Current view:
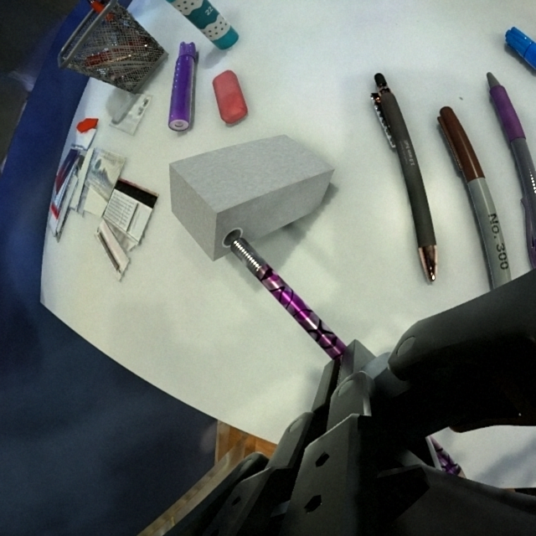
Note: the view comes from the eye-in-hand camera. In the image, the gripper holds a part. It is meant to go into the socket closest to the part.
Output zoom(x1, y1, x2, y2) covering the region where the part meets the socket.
zoom(180, 190, 280, 290)
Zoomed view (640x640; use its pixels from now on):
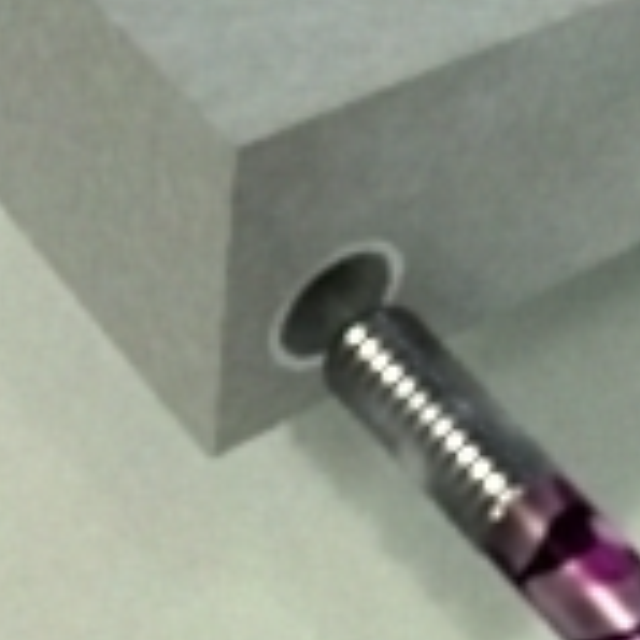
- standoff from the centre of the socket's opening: 1.5 mm
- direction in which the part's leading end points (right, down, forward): [-0.64, -0.68, 0.35]

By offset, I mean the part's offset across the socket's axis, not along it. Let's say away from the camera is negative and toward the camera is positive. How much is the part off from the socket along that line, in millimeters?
-3.7 mm

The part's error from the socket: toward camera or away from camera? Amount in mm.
Away from camera, 3.7 mm.
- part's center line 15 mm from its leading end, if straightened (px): (492, 480)
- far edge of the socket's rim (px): (359, 330)
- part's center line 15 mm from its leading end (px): (492, 481)
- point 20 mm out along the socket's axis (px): (516, 496)
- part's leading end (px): (362, 341)
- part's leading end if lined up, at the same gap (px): (349, 318)
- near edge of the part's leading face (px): (342, 320)
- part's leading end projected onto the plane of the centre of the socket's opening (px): (349, 328)
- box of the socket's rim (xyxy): [279, 251, 391, 358]
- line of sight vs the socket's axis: 60°
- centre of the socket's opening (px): (336, 305)
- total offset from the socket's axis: 3.7 mm
